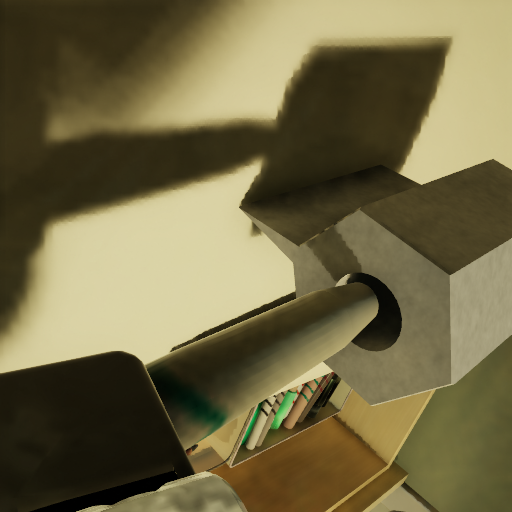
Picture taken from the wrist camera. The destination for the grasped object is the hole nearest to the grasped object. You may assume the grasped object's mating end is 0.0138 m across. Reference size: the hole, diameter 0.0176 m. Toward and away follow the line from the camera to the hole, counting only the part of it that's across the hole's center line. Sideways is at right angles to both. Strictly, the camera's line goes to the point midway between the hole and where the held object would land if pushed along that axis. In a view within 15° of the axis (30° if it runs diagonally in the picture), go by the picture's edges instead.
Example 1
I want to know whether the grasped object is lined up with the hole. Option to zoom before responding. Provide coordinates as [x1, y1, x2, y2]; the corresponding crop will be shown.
[180, 130, 470, 420]
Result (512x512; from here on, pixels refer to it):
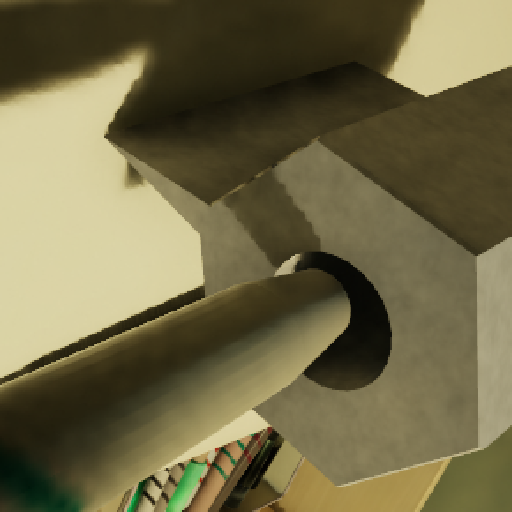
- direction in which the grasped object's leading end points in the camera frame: [0.70, -0.26, 0.66]
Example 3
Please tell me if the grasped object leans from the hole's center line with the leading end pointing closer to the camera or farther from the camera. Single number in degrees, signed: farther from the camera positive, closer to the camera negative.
-1
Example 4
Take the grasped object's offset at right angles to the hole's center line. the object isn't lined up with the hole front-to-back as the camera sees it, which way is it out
forward, toward the camera
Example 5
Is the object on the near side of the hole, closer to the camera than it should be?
Yes
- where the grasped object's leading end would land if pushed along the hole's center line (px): (330, 297)
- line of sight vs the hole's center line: 41°
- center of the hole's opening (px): (327, 321)
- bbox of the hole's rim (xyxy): [268, 251, 391, 390]
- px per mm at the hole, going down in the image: 8.4
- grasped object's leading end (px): (321, 302)
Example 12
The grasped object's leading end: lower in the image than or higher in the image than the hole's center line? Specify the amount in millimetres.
2.3 mm higher
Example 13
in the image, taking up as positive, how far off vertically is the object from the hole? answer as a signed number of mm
+2.3 mm
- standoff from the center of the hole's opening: 1.8 mm
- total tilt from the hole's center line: 1°
